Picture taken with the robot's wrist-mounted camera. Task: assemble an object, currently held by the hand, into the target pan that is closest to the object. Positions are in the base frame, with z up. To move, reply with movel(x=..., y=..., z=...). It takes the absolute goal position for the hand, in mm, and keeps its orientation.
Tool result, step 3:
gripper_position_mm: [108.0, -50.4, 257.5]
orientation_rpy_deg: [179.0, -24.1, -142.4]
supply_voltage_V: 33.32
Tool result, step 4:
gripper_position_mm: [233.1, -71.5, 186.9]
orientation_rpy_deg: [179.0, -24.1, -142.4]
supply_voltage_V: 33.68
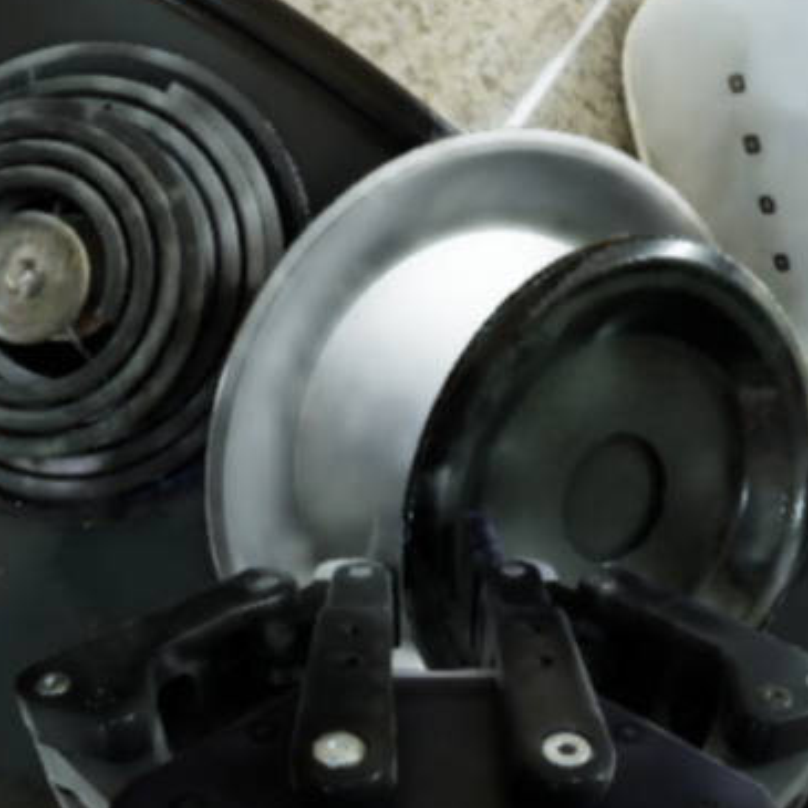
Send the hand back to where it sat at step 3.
movel(x=108.0, y=-50.4, z=257.5)
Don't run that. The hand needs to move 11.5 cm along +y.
movel(x=233.1, y=43.5, z=186.9)
